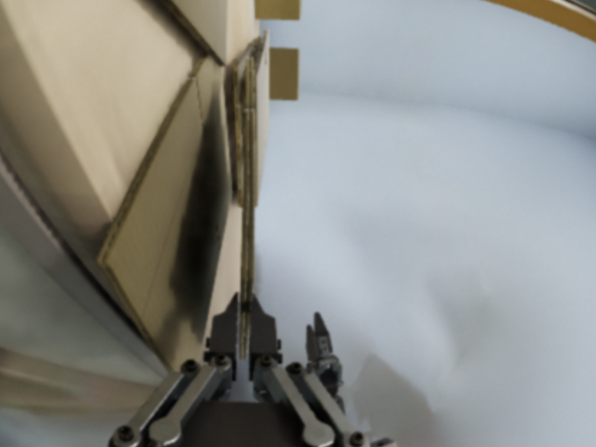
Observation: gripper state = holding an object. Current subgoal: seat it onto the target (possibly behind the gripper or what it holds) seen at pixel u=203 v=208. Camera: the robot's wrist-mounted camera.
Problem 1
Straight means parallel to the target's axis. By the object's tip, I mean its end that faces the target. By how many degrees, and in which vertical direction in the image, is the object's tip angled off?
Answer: 1.7° down
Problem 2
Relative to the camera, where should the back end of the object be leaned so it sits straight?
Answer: Toward the camera
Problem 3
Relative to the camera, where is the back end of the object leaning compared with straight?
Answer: Away from the camera
